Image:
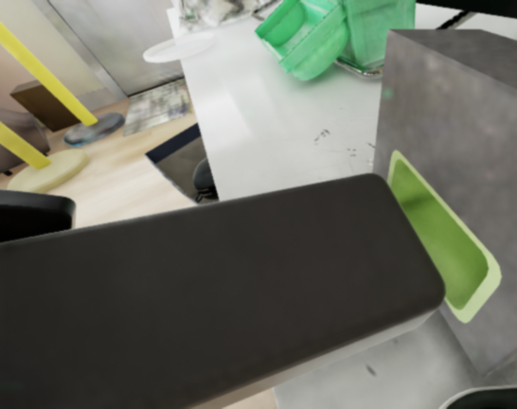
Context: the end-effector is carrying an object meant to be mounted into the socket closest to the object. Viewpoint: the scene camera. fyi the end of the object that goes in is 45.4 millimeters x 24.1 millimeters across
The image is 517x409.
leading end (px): [405, 241]
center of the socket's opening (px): [424, 227]
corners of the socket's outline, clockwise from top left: [396, 154], [494, 265], [458, 315], [387, 207]
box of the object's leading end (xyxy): [375, 171, 454, 316]
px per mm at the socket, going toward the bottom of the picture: 3.3
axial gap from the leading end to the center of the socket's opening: 5.9 mm
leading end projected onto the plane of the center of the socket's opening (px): [421, 236]

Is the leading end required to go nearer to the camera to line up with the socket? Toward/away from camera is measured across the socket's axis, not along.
yes

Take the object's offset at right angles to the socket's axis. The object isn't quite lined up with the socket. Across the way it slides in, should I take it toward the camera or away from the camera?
toward

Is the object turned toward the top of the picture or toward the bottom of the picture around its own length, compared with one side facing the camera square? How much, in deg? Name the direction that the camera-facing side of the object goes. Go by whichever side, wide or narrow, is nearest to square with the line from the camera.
up, 25°

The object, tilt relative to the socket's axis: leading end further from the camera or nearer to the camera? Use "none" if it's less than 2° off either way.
none

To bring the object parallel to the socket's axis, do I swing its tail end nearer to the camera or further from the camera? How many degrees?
0°

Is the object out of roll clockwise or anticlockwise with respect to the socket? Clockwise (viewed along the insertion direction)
clockwise

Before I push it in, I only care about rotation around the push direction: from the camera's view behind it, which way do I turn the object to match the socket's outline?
Counterclockwise

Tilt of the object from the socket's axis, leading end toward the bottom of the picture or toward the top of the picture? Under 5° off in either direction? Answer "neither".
neither
